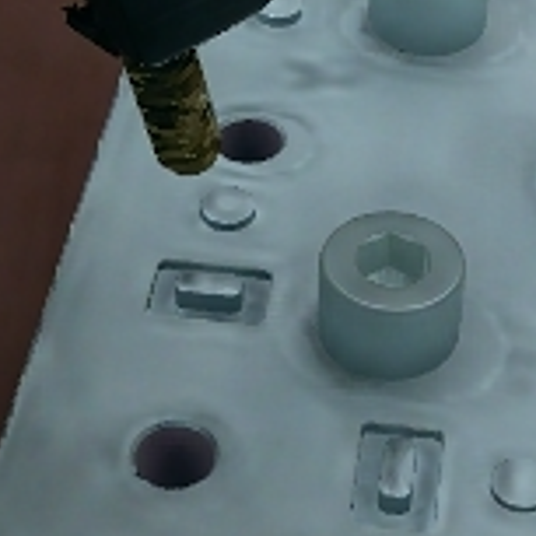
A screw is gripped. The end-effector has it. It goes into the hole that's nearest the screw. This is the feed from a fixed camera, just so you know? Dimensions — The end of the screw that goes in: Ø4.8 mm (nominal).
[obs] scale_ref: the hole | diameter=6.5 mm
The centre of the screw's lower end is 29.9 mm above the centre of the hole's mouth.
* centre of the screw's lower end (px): (192, 157)
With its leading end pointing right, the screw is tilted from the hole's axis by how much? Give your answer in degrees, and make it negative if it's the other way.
+10
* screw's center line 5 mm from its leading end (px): (177, 113)
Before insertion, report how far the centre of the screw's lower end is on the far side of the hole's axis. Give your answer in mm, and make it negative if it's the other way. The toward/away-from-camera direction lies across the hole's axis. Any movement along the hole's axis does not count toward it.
+2
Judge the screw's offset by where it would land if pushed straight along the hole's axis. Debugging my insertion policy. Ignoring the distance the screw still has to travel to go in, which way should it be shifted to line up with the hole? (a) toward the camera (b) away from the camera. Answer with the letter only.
a
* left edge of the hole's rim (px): (133, 456)
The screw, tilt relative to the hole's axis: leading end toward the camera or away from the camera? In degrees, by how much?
away, 10 degrees
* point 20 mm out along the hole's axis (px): (166, 281)
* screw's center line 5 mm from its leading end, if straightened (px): (190, 103)
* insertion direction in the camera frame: [-0.06, 0.73, 0.68]
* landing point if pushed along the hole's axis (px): (200, 429)
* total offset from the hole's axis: 3 mm
